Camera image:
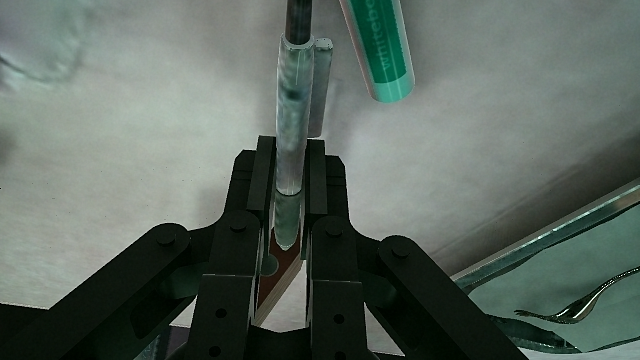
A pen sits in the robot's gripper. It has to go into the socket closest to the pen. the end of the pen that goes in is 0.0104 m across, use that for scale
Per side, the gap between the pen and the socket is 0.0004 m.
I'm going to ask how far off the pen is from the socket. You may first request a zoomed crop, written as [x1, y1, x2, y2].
[220, 170, 330, 280]
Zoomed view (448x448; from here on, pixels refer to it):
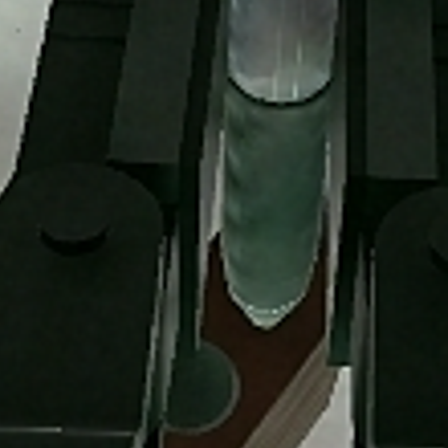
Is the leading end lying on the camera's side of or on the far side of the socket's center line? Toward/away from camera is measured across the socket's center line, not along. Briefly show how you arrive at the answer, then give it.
Leading end at [265, 316], socket at [187, 385]
Gap along the axis ≈ 19.1 mm
Pushed straight in, it lands at [247, 387]
Its miss has a component of 10.0 px away from the camera
Scale that way ≈ 7.59 px/mm
Offset = 10.0 / 7.59 = 1.3 mm
So: far side
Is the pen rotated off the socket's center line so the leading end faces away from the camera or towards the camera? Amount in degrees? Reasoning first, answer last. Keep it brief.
If it were straight, the pen would be seen about 28° from end-on
It's seen about 26° from end-on
Its rear end leans 28 - 26 = 2° towards the camera, so its leading end points away from the camera
So: away, 2°
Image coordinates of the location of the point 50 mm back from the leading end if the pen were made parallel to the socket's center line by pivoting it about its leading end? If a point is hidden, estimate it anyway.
[326, 72]
